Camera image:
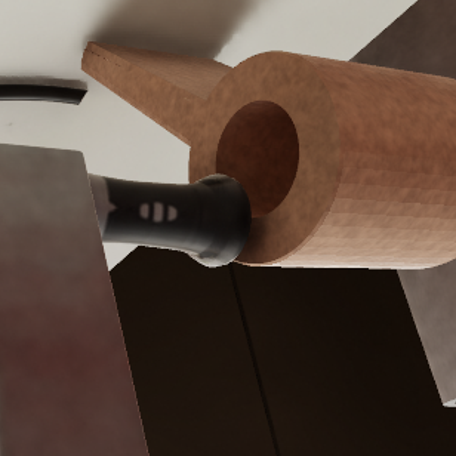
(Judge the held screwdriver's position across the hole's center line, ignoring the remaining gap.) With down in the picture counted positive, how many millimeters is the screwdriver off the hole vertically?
13 mm
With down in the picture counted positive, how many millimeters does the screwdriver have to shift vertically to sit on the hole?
-13 mm
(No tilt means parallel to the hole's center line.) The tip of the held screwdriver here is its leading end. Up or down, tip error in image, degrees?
Down 2°
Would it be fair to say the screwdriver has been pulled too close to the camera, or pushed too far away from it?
pushed
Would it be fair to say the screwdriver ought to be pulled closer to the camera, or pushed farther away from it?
pulled
